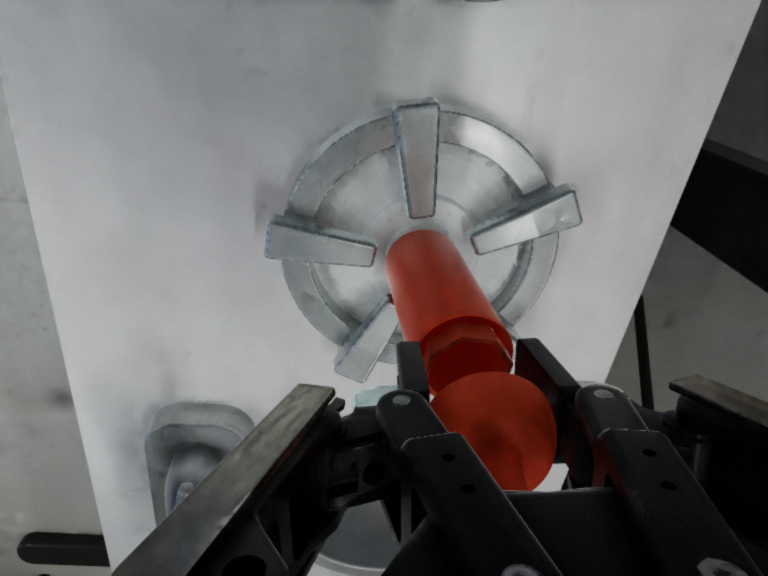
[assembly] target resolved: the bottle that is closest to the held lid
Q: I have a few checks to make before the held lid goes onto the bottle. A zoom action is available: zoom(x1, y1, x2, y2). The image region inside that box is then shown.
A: zoom(300, 250, 600, 550)
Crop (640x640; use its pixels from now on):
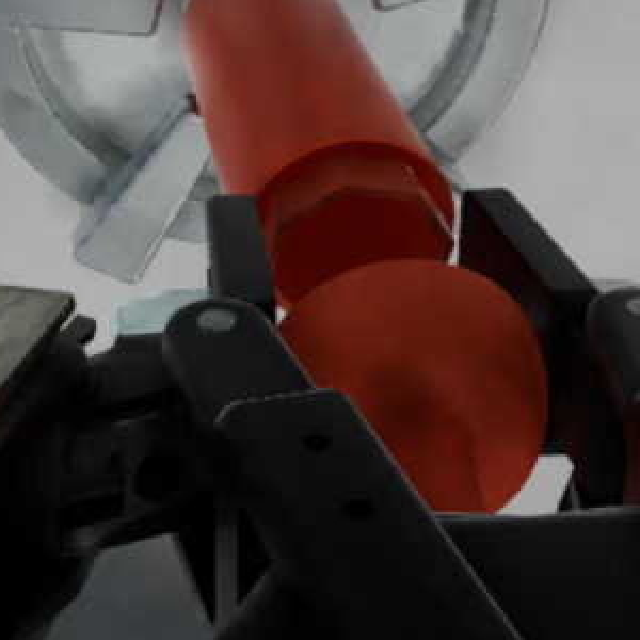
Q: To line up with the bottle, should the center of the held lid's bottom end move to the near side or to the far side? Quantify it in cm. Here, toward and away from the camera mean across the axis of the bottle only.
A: Far side, 0.63 cm
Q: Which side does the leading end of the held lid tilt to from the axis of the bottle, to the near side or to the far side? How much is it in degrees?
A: Far side, 8°
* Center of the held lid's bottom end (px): x=397, y=380
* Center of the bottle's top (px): x=358, y=263
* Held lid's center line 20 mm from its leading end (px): x=434, y=497
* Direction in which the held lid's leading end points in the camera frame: [-0.03, -0.38, 0.92]
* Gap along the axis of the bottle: 3.01 cm
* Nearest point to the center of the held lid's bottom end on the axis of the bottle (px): x=408, y=414
